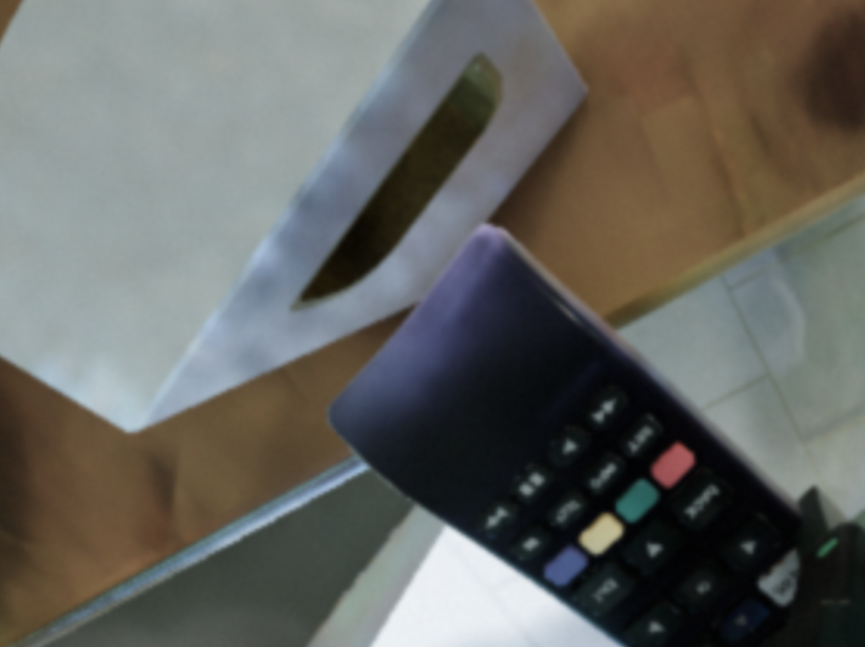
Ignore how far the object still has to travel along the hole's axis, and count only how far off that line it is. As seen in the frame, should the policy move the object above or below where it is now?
Above
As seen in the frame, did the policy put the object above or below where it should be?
Below
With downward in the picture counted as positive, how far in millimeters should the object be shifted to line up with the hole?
-15.5 mm
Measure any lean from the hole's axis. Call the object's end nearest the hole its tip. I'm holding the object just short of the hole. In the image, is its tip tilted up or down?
Up
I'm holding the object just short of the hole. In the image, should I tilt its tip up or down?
Down
